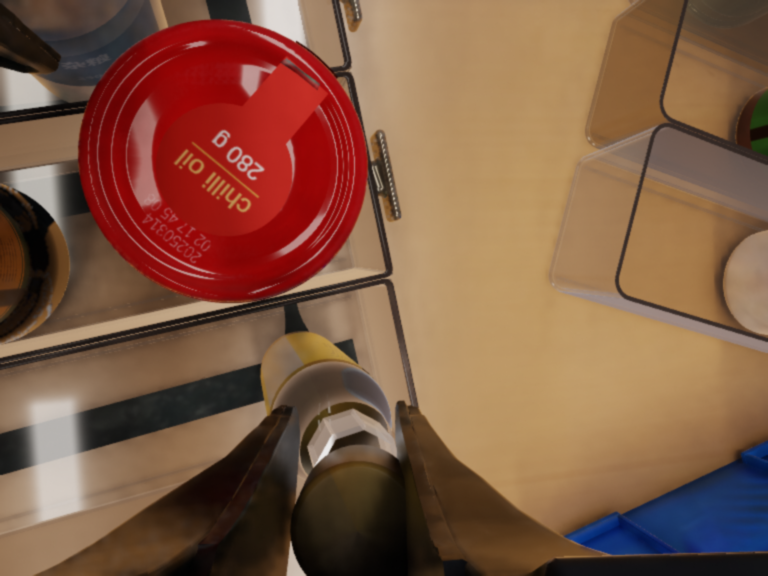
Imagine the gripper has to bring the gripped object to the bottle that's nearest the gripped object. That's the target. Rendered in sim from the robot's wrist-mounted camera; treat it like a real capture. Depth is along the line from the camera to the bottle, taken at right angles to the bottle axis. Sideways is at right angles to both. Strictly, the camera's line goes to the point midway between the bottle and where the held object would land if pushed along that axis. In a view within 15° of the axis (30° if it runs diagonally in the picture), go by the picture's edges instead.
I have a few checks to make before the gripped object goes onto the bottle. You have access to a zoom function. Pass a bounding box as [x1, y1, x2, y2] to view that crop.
[240, 326, 490, 576]
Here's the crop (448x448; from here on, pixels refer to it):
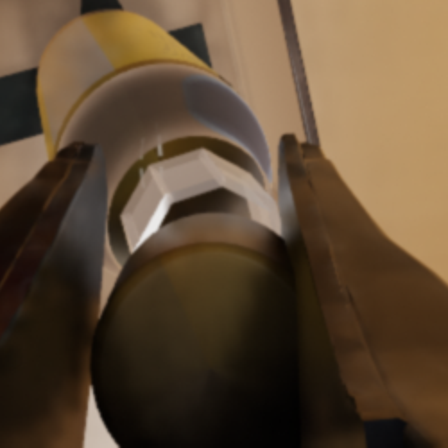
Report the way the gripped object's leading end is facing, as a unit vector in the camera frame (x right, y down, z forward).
[-0.02, 0.07, 1.00]
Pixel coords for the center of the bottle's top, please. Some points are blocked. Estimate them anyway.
(213, 254)
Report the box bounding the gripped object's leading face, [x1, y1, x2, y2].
[109, 211, 318, 426]
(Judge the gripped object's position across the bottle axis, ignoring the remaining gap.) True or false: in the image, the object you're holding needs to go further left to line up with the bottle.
False
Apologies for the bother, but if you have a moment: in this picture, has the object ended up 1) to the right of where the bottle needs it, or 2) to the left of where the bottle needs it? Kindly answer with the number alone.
2
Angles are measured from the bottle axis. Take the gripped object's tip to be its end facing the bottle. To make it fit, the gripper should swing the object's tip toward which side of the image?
Left
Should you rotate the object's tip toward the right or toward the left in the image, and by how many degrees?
Toward the left, 8°
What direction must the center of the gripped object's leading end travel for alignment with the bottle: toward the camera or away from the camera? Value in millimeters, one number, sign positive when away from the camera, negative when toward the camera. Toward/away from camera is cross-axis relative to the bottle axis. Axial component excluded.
-5.8
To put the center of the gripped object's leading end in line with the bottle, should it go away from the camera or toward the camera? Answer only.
Toward
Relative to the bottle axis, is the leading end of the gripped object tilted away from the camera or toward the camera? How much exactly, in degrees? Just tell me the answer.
11° away
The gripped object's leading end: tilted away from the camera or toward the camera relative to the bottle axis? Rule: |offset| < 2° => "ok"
Away
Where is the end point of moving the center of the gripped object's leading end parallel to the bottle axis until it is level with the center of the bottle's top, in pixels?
(208, 307)
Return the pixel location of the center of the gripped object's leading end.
(214, 318)
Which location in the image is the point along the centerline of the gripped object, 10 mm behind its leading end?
(212, 342)
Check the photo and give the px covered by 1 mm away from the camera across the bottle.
7.2
